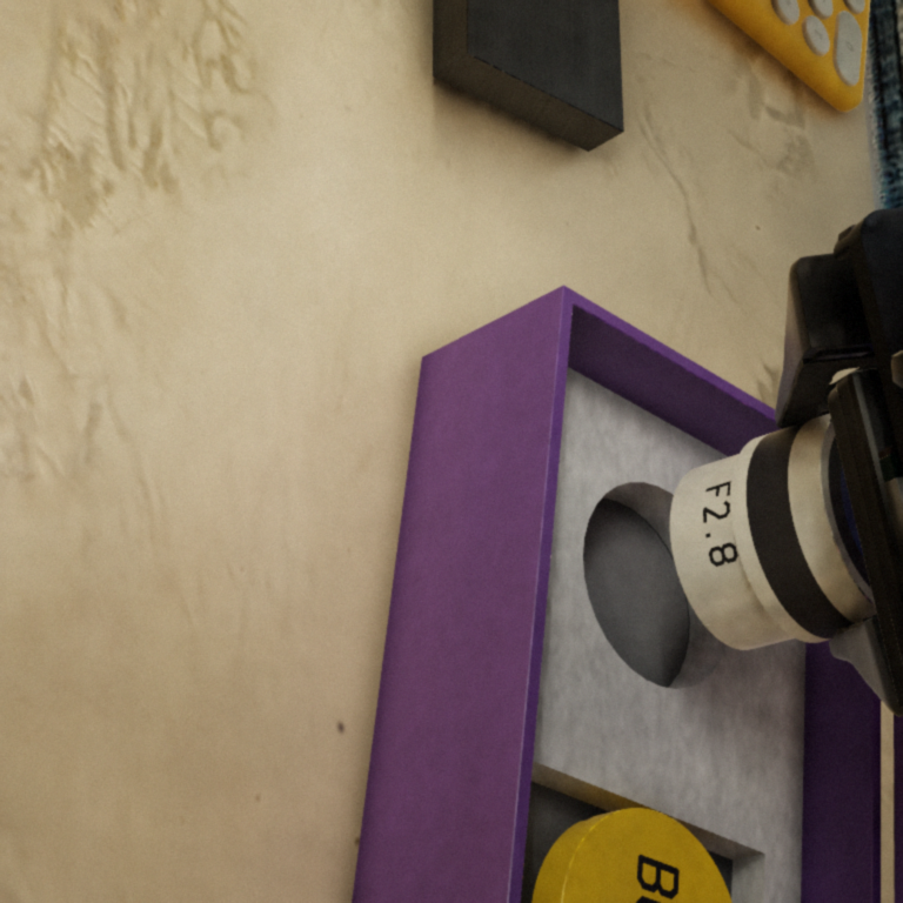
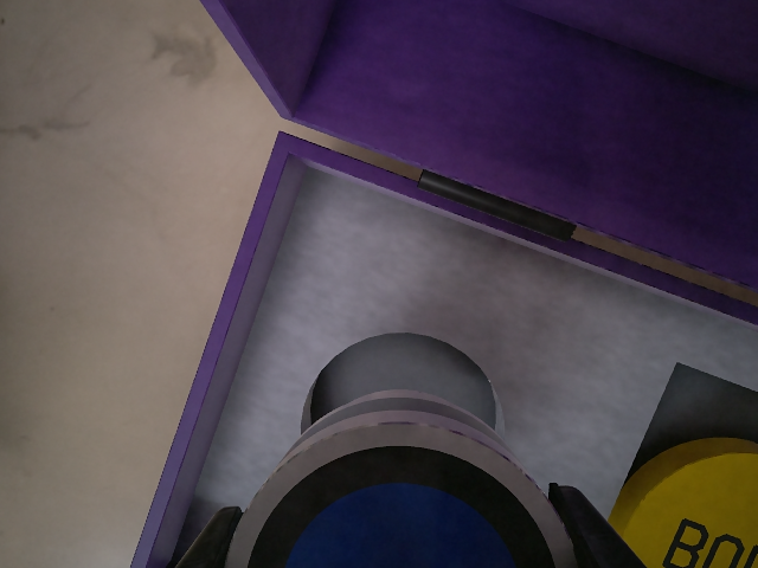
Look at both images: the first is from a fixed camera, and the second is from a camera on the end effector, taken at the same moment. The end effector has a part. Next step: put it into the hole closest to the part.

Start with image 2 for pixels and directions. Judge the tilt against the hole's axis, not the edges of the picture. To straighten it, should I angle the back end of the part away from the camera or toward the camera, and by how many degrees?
Away from the camera, 7.0 degrees

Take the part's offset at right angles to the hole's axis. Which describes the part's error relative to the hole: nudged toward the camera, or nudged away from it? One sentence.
It's nudged away from the camera.

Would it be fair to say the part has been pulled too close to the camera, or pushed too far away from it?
pushed

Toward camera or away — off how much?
4.5 mm away from the camera.
